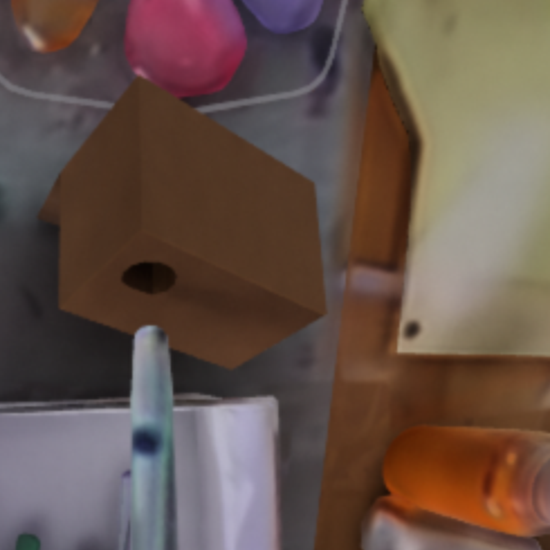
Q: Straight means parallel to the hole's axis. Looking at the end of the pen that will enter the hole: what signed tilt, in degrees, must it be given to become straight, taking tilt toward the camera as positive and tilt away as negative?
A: 4.1°

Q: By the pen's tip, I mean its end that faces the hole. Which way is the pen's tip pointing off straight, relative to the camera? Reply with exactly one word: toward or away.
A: away

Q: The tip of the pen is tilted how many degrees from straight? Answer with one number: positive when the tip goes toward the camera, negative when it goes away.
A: -4.1°
